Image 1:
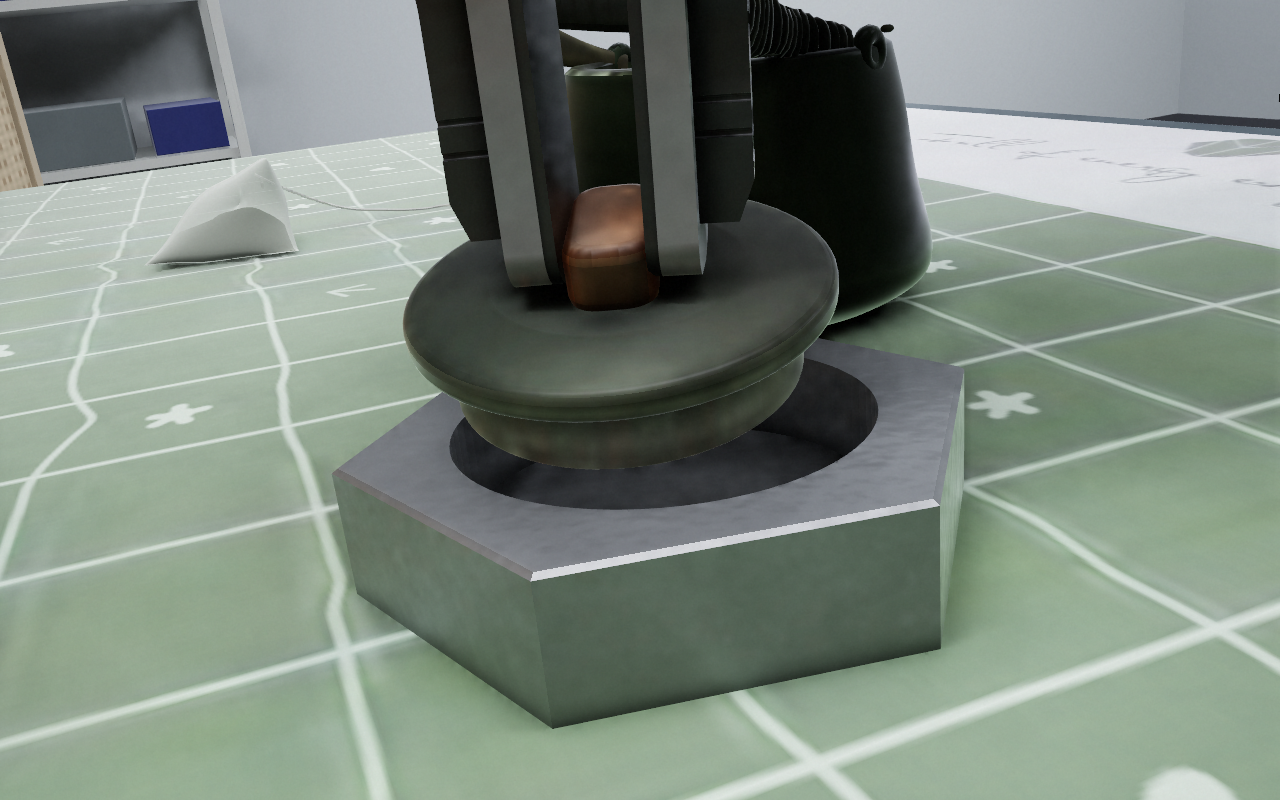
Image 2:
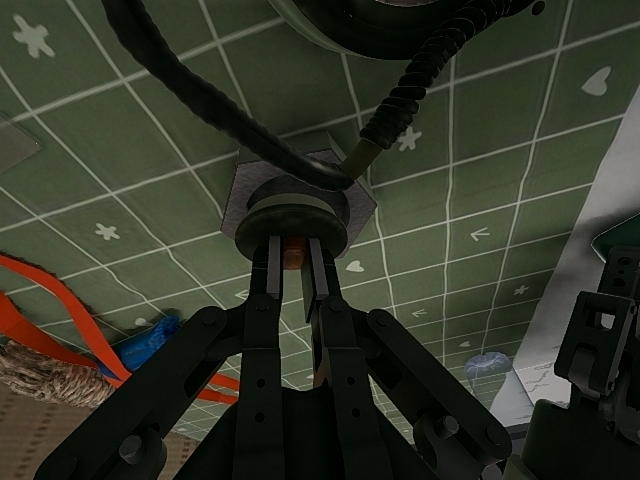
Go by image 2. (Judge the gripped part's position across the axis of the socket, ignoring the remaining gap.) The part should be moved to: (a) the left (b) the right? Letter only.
b
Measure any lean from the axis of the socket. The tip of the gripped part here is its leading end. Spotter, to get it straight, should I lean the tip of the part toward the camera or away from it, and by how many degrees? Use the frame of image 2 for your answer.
Away from the camera, 13.0°
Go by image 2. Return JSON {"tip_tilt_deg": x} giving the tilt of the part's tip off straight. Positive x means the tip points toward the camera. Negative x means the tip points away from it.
{"tip_tilt_deg": 13.0}
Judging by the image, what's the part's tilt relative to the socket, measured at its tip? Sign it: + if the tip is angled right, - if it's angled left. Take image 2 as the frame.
2.0°
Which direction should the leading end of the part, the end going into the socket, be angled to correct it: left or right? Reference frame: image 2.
left
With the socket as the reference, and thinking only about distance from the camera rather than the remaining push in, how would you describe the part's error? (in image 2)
Closer to the camera than the target
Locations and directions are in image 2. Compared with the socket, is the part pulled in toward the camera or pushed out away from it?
Pulled in
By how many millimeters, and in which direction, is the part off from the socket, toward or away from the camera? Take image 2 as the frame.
3.0 mm toward the camera
